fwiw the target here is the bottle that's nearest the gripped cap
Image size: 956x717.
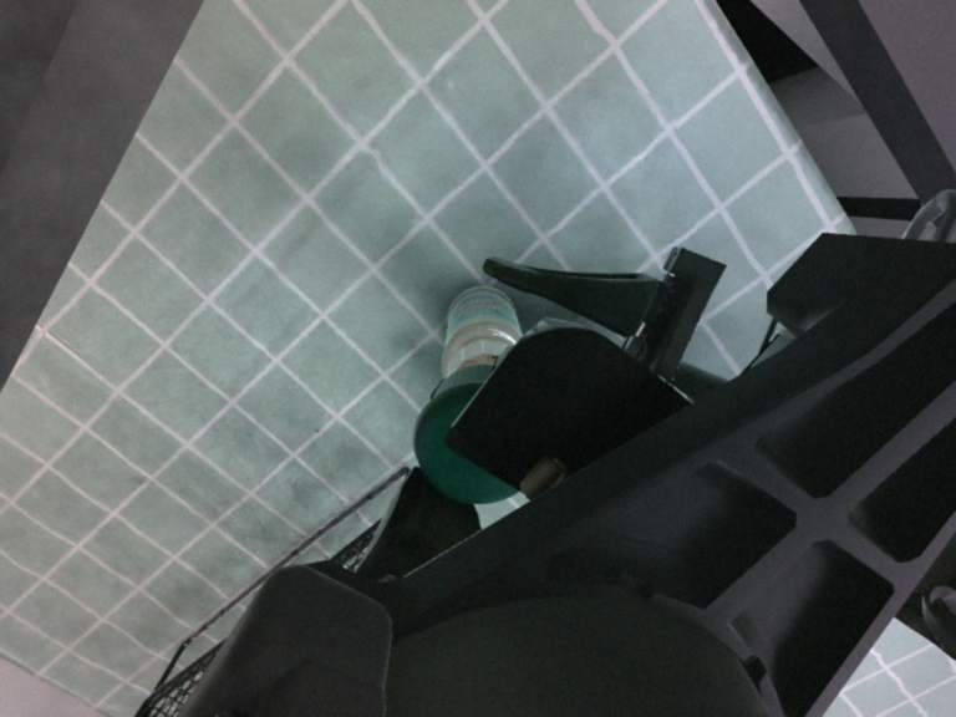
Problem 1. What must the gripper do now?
Swing the gripped cap's tail end 4° right, pivoting on its leading end. Move the gripped cap 2.0 mm right and 2.0 mm farther from the camera. Then slide it straight on.
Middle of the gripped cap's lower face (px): (483, 413)
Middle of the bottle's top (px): (487, 391)
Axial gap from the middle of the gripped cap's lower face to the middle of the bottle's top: 21.2 mm
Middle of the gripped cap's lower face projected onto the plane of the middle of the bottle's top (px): (481, 386)
